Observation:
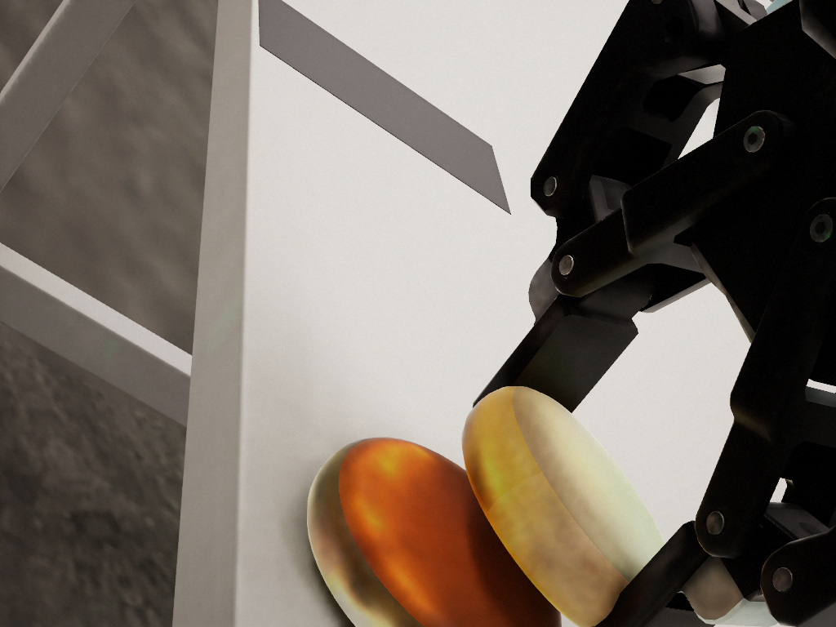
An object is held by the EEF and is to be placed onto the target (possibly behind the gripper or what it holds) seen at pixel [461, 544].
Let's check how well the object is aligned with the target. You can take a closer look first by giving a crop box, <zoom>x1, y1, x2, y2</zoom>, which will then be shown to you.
<zoom>220, 157, 690, 627</zoom>
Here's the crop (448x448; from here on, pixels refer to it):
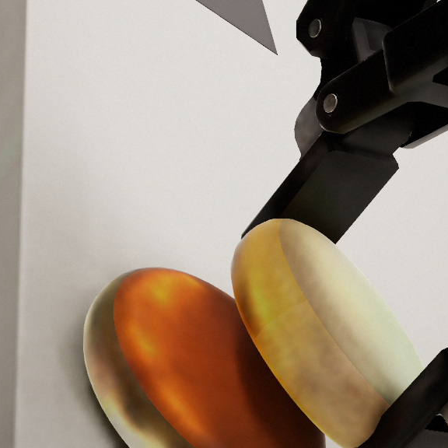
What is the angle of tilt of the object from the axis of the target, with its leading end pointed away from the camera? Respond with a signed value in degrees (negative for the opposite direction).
-10
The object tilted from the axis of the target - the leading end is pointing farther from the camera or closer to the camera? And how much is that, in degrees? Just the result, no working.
10° closer
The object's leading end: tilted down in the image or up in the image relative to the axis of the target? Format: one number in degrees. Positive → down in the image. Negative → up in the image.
-7
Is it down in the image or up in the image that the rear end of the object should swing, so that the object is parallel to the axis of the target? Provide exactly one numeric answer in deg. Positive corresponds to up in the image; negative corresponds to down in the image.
7
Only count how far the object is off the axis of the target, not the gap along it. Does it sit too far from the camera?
Yes.
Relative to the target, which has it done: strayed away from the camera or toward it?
away
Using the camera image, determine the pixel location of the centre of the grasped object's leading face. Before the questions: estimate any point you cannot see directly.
x=301, y=361
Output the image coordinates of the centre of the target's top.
x=230, y=369
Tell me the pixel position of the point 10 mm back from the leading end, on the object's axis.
x=336, y=336
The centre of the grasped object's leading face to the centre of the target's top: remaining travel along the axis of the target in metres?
0.007 m
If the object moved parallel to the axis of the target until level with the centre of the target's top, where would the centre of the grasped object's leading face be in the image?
x=281, y=380
